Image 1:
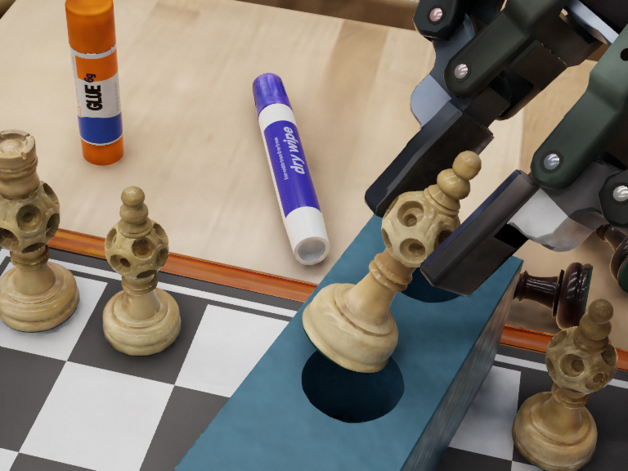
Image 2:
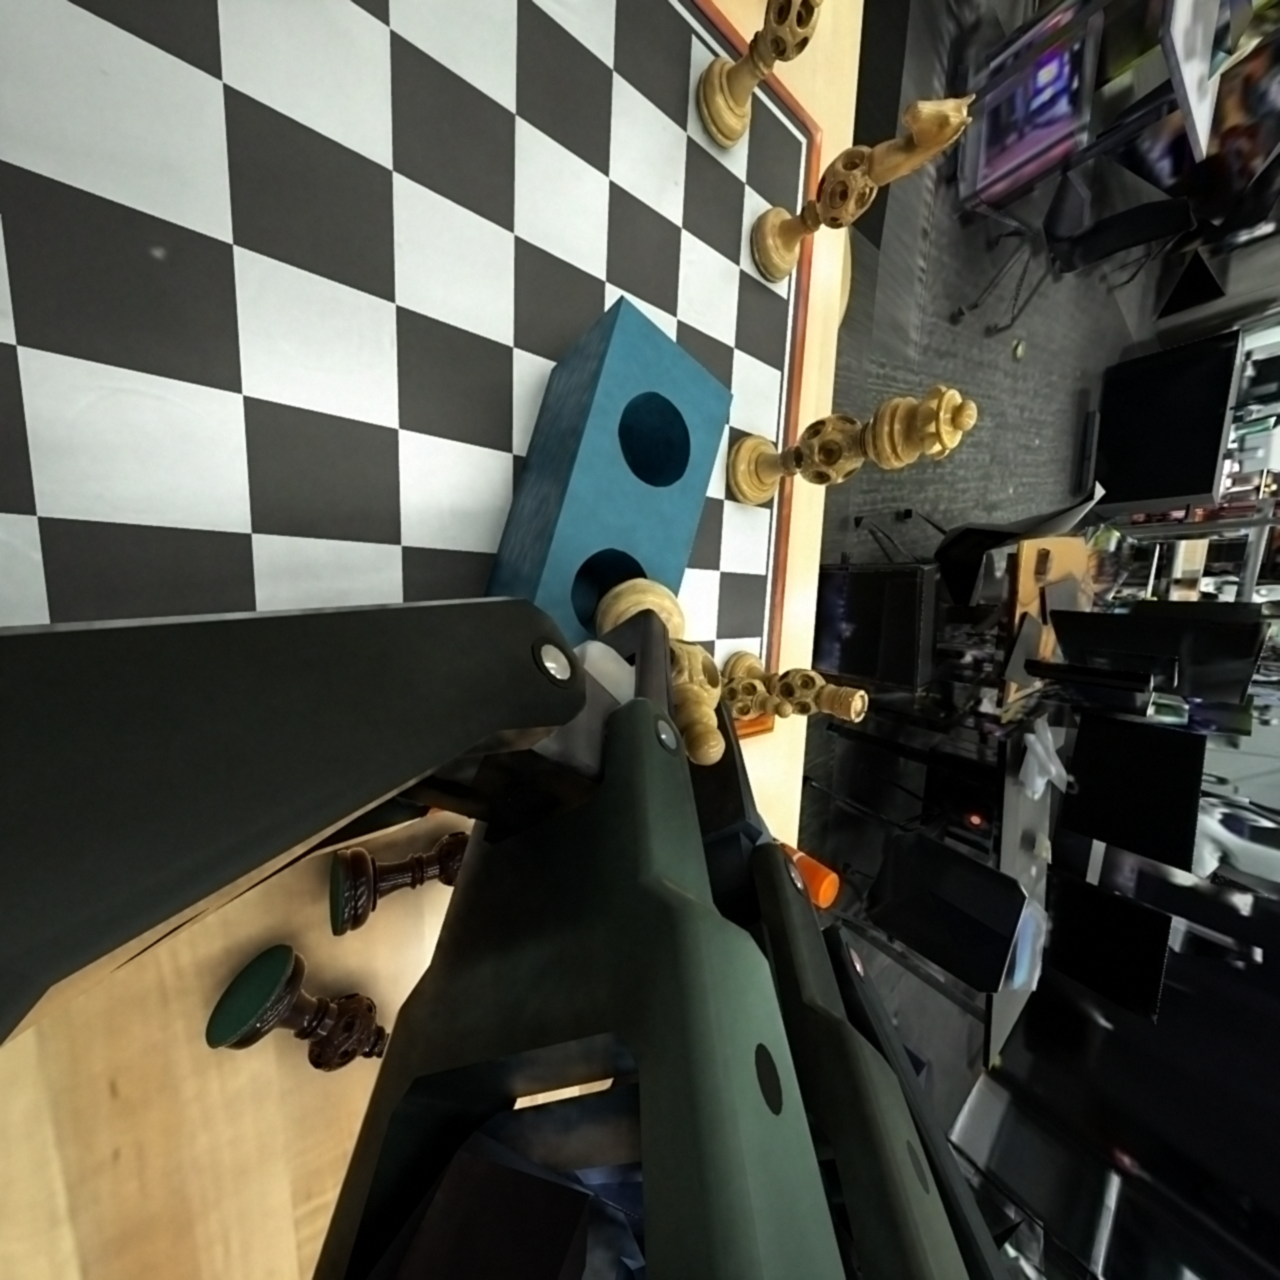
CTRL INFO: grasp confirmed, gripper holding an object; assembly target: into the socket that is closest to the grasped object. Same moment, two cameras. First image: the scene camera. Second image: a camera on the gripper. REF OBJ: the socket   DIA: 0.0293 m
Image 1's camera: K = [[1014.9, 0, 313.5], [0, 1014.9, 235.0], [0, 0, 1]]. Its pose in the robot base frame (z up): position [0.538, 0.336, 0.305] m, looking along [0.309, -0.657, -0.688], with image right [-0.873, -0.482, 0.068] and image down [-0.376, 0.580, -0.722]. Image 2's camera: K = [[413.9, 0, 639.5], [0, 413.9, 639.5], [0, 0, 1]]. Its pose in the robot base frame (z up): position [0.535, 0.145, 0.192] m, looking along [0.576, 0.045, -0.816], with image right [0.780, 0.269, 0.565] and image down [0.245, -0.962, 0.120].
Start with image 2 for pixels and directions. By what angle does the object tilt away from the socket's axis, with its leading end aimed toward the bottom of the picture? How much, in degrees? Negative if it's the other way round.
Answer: -16.4
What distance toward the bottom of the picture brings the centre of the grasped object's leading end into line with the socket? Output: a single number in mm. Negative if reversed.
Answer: -7.7
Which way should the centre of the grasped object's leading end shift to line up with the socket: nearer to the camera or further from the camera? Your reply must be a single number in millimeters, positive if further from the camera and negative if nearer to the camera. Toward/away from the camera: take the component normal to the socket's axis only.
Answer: -5.6
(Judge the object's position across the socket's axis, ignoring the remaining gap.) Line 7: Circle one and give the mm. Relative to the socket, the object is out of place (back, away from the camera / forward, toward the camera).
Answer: Back, away from the camera, 5.6 mm
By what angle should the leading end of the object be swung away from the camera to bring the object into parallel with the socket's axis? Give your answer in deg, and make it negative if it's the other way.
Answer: -21.7
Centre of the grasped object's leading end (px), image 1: (344, 338)
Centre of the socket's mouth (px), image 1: (352, 380)
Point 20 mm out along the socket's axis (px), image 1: (359, 334)
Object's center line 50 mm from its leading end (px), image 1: (437, 208)
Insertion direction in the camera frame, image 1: [-0.07, 0.72, 0.69]
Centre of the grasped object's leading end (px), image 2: (637, 621)
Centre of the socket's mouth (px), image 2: (612, 595)
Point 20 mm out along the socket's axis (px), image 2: (648, 597)
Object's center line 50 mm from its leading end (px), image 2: (680, 700)
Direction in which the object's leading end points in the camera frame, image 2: [-0.18, -0.37, 0.91]
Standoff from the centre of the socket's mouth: 7.6 mm
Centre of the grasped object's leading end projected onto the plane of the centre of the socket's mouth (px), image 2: (624, 619)
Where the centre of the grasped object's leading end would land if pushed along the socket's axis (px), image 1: (341, 355)
